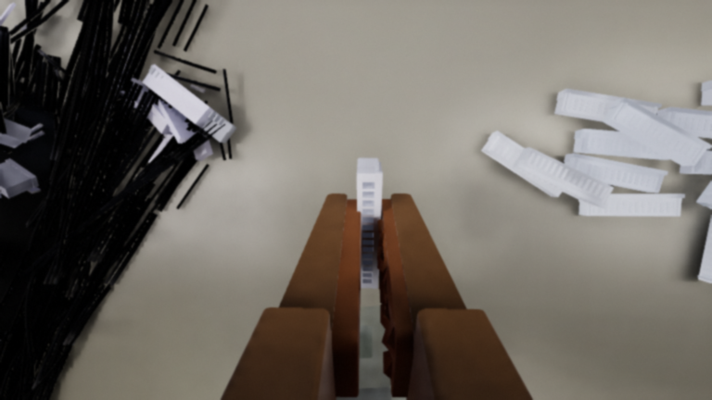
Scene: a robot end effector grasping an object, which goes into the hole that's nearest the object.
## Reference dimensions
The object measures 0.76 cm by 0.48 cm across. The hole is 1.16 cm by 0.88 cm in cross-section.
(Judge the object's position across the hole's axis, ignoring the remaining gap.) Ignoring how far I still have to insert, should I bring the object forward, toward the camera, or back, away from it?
I should bring it forward.
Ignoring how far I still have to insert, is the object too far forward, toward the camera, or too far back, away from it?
It's too far back.
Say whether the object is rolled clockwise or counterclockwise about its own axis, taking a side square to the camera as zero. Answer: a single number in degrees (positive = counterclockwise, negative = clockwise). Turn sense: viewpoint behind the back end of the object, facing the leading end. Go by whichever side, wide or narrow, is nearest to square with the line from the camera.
+1
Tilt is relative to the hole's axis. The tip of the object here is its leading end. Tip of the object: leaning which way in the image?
Left
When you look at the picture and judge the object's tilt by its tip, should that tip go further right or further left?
The tip should go further right.
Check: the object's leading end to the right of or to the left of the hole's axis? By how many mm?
Right, 5 mm
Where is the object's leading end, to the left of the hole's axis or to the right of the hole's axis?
Right
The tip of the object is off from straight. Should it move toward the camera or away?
toward
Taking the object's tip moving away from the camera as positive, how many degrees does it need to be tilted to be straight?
-18°
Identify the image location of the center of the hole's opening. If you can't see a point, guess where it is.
(355, 341)
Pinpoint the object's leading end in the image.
(368, 276)
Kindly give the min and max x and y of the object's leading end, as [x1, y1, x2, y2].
[358, 265, 378, 289]
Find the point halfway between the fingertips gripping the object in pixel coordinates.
(368, 221)
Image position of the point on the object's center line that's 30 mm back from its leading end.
(369, 169)
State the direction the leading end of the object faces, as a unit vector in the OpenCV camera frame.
[0.01, 0.83, 0.55]
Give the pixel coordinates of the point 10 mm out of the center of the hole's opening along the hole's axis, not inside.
(350, 308)
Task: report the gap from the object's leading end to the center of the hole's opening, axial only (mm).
17 mm
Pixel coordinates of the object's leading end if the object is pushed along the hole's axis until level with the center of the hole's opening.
(375, 334)
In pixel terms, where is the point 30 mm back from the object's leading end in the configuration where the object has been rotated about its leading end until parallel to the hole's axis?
(353, 157)
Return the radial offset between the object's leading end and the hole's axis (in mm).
6 mm
